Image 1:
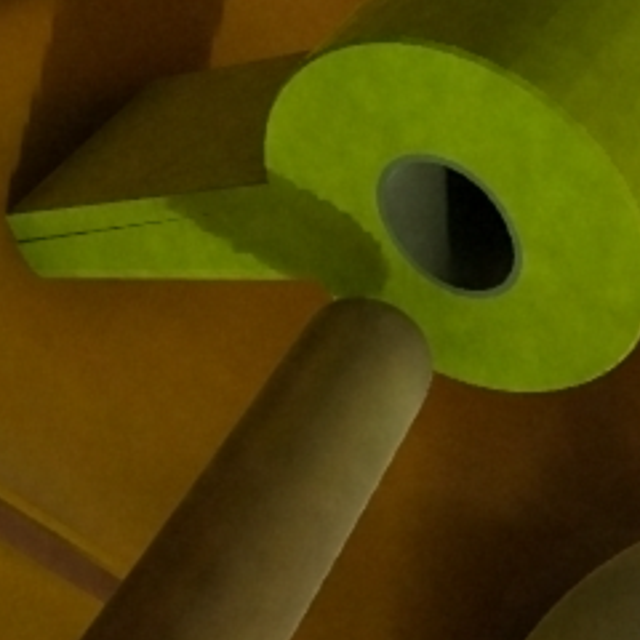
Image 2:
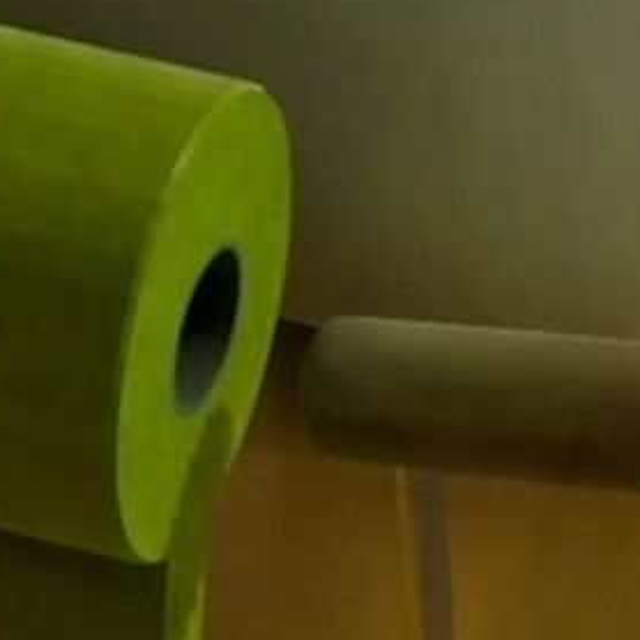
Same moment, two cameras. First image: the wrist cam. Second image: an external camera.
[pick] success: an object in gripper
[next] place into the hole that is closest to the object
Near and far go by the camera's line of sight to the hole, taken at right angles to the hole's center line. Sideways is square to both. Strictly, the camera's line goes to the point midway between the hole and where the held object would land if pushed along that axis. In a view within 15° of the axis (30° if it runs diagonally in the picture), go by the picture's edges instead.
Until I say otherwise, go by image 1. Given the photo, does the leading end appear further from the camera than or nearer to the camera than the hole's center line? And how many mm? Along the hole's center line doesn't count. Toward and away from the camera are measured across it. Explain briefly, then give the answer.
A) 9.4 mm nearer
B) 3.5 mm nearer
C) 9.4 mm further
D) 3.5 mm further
Image 1: leading end at [379, 339], hole at [448, 227]
Image 2: leading end at [314, 386], hole at [208, 328]
Let g be the gap along the axis, d the offset away from image 1's camera, and s the offset to the right in image 1
s ≈ 1.2 mm
In image 1 it looks 11.3 mm out along the axis: 0.75 g + 0.66 d = 11.3
In image 2 it looks 9.1 mm out along the axis: 0.96 g + 0.26 d + 0.11 s = 9.1
Solving: g = 6.8 mm, d = 9.4 mm
Final answer: C
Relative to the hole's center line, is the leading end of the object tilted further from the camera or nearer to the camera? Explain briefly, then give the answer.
If it were straight, the object would be seen about 53° from end-on
It's seen about 42° from end-on
Its back end leans 53 - 42 = 11° nearer to the camera, so its leading end points further from the camera
Final answer: Further
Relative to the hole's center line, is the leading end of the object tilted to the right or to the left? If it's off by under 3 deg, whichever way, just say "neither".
Left
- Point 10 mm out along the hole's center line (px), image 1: [391, 300]
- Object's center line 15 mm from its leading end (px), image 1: [312, 448]
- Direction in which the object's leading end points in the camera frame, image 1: [0.30, -0.49, 0.82]
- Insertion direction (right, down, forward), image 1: [0.44, -0.56, 0.70]
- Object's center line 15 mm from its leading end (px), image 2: [493, 403]
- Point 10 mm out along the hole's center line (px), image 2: [331, 358]
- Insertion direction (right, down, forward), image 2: [-0.95, -0.25, 0.21]
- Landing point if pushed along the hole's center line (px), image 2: [233, 366]
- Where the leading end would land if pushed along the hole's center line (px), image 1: [417, 291]
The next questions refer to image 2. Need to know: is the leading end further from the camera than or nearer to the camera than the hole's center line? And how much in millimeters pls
9.1 mm further
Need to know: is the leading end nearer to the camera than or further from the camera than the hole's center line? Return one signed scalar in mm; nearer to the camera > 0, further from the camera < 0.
-9.1
